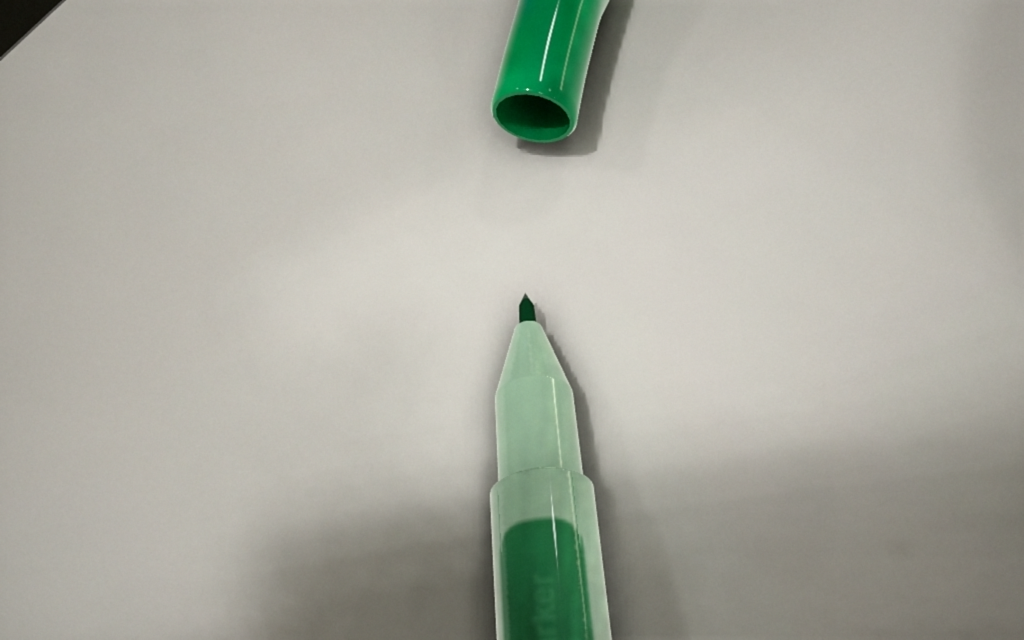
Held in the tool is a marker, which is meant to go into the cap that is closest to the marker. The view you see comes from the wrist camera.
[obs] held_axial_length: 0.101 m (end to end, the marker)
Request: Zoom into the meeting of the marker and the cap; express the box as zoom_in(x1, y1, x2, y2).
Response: zoom_in(260, 0, 830, 570)
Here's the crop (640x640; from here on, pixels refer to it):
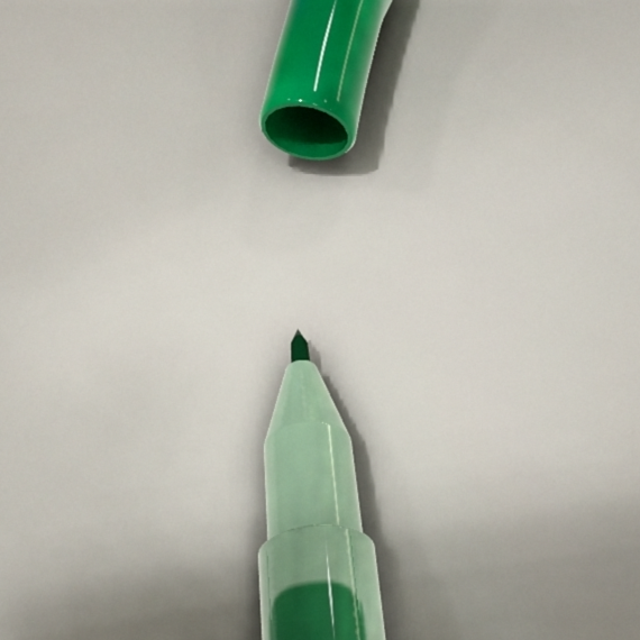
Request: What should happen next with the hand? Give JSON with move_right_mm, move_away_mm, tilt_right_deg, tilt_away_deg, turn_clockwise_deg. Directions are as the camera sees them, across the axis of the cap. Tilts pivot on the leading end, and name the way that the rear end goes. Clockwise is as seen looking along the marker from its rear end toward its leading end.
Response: {"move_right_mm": -3.5, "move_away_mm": -3.8, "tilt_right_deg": -13, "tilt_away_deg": 15, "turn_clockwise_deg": 0}
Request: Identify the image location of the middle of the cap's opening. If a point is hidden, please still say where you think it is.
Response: [306, 132]
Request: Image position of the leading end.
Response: [297, 328]
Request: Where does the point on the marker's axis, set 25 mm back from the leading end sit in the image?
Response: [316, 552]
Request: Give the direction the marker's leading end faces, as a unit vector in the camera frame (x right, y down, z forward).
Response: [-0.06, -0.81, 0.59]
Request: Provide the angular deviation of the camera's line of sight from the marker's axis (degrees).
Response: 52 degrees
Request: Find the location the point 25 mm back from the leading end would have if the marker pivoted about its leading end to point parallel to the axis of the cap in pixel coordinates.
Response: [247, 567]
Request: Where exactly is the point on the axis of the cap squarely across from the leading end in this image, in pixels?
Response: [267, 306]
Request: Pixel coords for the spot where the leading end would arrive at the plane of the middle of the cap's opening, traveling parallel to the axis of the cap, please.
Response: [333, 158]
